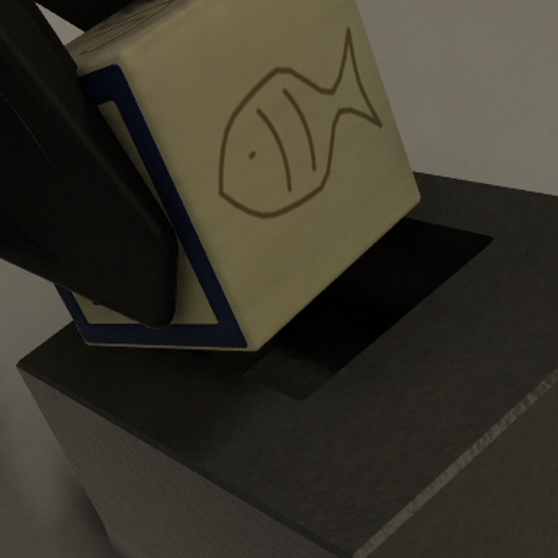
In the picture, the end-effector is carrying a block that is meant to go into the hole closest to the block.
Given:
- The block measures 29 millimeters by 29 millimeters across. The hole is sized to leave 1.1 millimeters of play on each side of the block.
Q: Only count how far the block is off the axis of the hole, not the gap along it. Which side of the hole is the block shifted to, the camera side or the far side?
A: The camera side, 5.9 mm.
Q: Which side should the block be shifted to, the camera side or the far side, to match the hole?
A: The far side, 5.9 mm.
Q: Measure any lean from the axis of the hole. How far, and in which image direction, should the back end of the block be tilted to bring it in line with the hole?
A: 5° to the right
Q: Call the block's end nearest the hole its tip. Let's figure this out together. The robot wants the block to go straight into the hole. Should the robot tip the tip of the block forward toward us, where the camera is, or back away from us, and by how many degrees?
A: Back away from us, 10 degrees.
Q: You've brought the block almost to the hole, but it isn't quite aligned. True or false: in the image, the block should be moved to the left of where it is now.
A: False
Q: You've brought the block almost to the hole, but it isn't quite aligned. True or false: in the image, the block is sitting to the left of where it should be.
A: True
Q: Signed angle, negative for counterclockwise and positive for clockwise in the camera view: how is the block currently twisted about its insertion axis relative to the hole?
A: -9°
